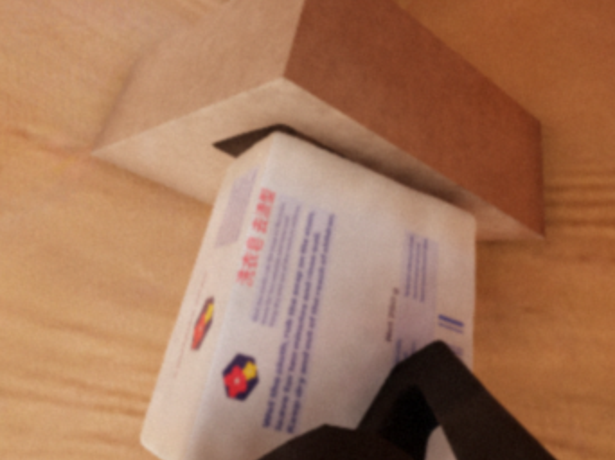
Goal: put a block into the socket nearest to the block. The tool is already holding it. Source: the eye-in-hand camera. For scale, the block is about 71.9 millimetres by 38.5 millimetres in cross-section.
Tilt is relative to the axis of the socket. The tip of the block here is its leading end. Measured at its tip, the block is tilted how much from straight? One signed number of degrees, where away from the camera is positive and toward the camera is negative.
+2°
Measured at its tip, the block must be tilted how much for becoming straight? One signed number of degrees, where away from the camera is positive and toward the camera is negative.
-2°
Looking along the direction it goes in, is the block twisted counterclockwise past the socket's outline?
Yes.
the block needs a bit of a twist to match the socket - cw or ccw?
cw
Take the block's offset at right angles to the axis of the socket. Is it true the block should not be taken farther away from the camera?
No
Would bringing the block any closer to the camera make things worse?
Yes
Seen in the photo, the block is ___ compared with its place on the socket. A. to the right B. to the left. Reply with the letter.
A
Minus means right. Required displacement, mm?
6.4 mm
